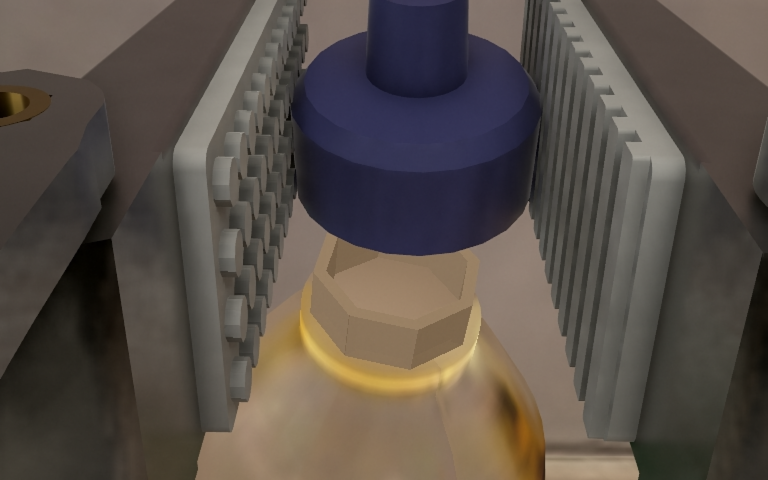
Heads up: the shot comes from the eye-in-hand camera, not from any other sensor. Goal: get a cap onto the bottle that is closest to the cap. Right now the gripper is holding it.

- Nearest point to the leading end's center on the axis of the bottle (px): (413, 176)
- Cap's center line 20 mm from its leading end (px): (418, 3)
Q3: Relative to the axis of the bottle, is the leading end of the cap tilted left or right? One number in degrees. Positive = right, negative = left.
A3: +6
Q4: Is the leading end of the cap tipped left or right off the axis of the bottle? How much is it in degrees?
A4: Right, 6°
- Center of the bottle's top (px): (398, 265)
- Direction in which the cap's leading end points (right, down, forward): [0.00, 0.75, 0.66]
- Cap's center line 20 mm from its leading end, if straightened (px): (440, 7)
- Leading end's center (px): (413, 177)
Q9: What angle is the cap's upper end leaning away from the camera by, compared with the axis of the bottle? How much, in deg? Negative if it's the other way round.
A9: +1
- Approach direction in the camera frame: [-0.10, 0.73, 0.67]
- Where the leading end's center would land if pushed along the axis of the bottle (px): (399, 266)
